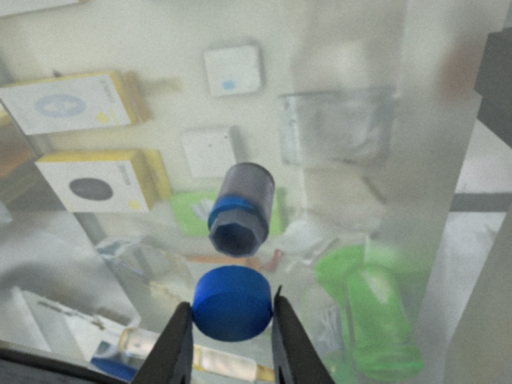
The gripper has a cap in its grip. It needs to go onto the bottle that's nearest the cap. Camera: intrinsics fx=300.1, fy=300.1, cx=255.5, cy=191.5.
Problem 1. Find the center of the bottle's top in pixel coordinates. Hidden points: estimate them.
[234, 240]
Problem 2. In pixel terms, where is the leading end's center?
[233, 293]
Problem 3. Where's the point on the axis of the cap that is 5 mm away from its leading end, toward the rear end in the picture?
[232, 305]
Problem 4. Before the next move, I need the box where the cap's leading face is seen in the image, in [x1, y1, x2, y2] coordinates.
[194, 265, 271, 318]
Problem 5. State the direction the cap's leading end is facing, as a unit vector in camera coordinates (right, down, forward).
[-0.04, -0.50, 0.87]
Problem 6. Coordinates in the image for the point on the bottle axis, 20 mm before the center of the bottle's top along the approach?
[223, 284]
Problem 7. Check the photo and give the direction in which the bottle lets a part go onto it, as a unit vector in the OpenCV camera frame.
[0.13, -0.59, 0.79]
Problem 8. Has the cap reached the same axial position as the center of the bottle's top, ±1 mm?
no
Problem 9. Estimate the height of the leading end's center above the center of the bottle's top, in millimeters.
19.1 mm
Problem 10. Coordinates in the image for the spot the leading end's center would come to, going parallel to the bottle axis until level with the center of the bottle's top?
[242, 251]
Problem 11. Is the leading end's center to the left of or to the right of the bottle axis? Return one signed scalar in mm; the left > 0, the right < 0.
-3.8
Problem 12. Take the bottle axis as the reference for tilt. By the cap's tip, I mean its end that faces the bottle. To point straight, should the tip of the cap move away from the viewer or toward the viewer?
toward
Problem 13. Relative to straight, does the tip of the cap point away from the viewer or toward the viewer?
away
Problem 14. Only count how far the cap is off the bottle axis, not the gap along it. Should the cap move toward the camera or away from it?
toward
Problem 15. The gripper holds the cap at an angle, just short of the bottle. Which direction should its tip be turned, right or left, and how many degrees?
Right, 8 degrees
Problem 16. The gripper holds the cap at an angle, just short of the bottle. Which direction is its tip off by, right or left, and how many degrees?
Left, 8 degrees
